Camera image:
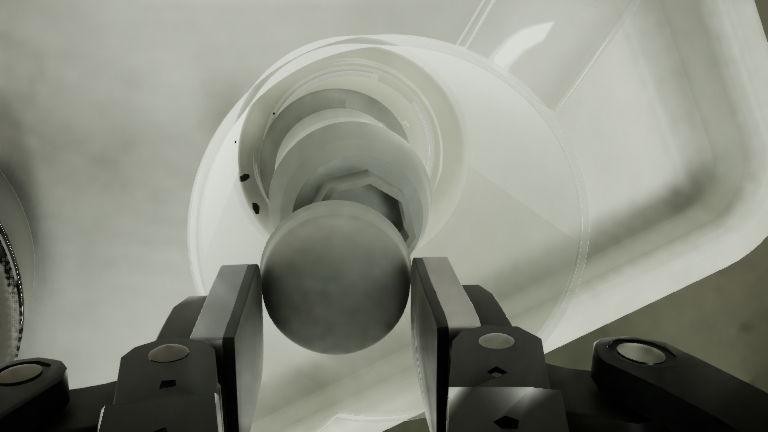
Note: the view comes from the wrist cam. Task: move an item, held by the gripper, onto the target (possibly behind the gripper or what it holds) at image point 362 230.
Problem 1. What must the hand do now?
Tilt the item's tail end 4 deg right and 2 deg away from the camera, pivoting on its leading end. Move the item 8 mm right and 1 mm toward the camera. Then slide it straight on.
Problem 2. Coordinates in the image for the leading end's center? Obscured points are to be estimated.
(336, 273)
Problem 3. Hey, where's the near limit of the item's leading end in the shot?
(313, 203)
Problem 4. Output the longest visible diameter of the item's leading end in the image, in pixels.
152 px
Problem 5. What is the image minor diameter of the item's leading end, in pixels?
143 px
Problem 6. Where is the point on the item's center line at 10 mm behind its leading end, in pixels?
(336, 291)
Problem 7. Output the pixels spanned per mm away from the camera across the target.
4.4
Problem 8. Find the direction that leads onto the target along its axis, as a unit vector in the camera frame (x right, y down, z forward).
[-0.14, -0.27, 0.95]
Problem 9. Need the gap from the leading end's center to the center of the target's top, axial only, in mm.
17 mm
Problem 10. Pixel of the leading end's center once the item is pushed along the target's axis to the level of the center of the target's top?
(329, 246)
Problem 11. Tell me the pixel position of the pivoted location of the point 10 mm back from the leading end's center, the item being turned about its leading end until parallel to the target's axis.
(340, 292)
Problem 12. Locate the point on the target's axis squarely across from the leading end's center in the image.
(372, 255)
